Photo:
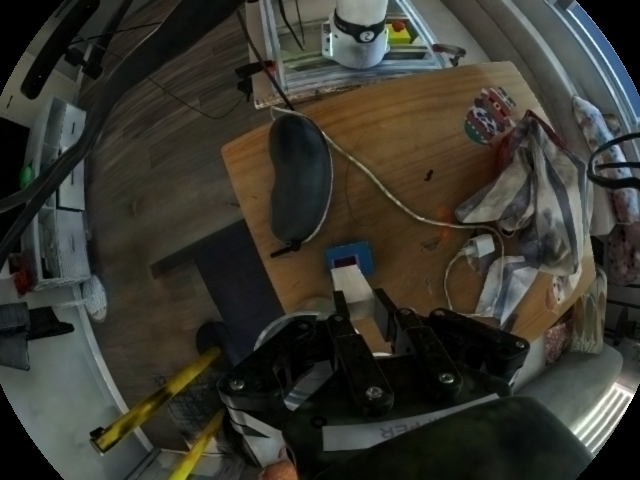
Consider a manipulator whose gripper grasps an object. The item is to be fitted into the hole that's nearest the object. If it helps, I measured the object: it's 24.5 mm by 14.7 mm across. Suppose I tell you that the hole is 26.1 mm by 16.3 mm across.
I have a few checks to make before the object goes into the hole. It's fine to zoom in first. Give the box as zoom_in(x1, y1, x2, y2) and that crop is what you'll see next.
zoom_in(290, 220, 390, 320)
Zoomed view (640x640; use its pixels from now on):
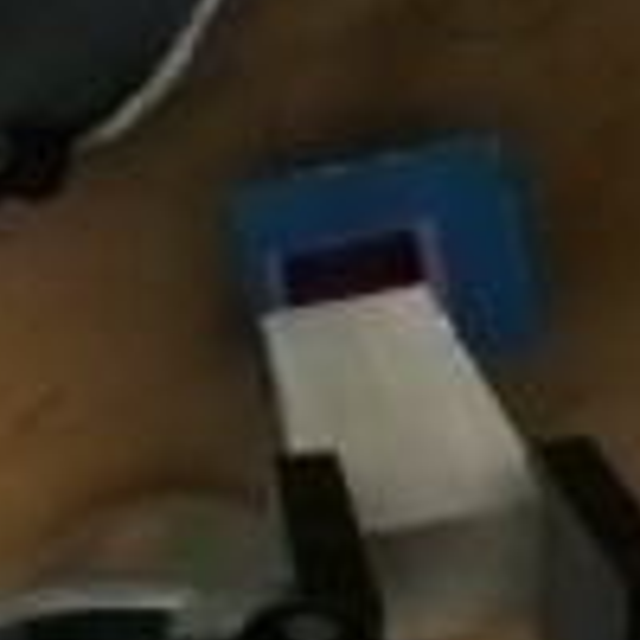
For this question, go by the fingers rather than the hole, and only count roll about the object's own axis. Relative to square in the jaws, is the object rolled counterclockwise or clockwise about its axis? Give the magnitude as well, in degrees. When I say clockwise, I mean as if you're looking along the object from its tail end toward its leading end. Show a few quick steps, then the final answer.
Across its leading end, its midline runs from (271,358) to (430,329)
Square in the fingers, that would run from (270,347) to (431,339)
So it's rolled about 8° counterclockwise
So: Counterclockwise, 8°
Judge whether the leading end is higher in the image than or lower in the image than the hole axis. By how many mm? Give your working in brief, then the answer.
Leading end at (351,343), hole at (359,288)
Gap along the axis ≈ 26.8 mm
Pushed straight in, it lands at (344,325)
Its miss has a component of 37.5 px down in the image
Scale that way ≈ 5.94 px/mm
Offset = 37.5 / 5.94 = 6.3 mm
So: Lower, 6.3 mm
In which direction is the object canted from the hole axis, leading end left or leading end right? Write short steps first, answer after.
Leading end at (351,343)
50 mm back along its center line: (408,482)
If it were straight, that would be at (371,392)
The difference has a component of 39.4 px right
At about 8.37 px/mm, that's 39.4 / 8.37 = 4.7 mm
Its tail end leans asin(4.7 / 50) = 5° that way, so its leading end points left
So: Left
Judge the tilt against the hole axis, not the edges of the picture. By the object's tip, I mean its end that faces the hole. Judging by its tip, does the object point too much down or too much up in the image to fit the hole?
up
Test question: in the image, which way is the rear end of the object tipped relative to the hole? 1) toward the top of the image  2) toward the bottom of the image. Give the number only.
2
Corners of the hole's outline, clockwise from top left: (273,257), (425,224), (445,318), (293,351)
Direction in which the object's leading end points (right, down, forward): [-0.04, -0.20, 0.98]
